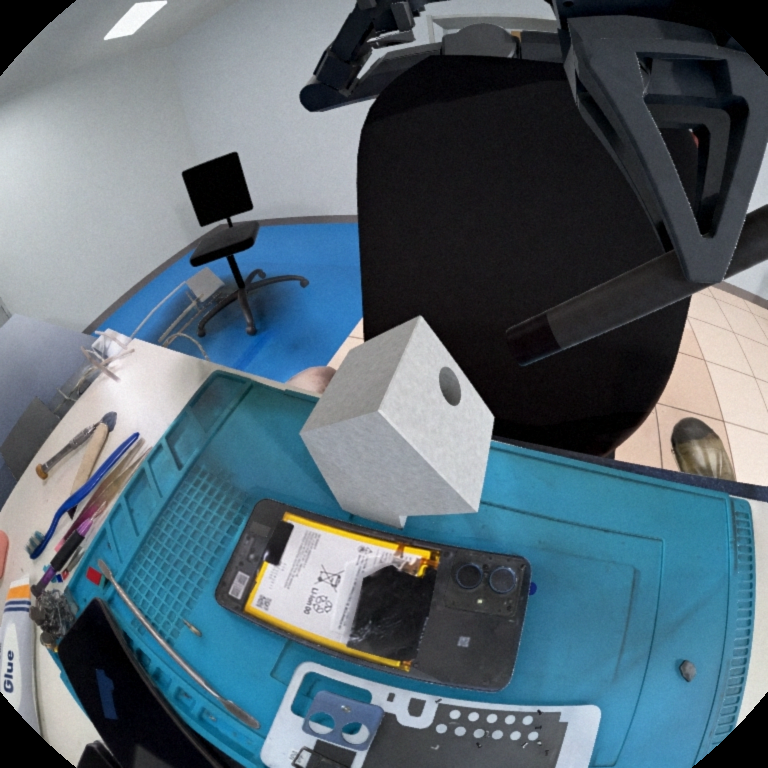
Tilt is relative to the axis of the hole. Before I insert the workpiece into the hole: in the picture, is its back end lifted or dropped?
Lifted
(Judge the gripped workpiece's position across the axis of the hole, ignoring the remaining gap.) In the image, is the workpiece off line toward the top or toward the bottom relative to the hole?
Toward the top
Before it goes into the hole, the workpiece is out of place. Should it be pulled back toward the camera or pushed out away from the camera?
Pulled back
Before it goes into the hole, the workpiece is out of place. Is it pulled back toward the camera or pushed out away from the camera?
Pushed out
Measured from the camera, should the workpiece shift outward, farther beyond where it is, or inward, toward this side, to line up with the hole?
Inward
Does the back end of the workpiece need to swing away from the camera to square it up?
Yes
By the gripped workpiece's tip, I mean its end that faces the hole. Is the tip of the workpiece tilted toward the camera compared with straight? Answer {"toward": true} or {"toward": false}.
{"toward": false}
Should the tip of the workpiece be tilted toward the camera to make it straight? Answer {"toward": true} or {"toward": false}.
{"toward": true}
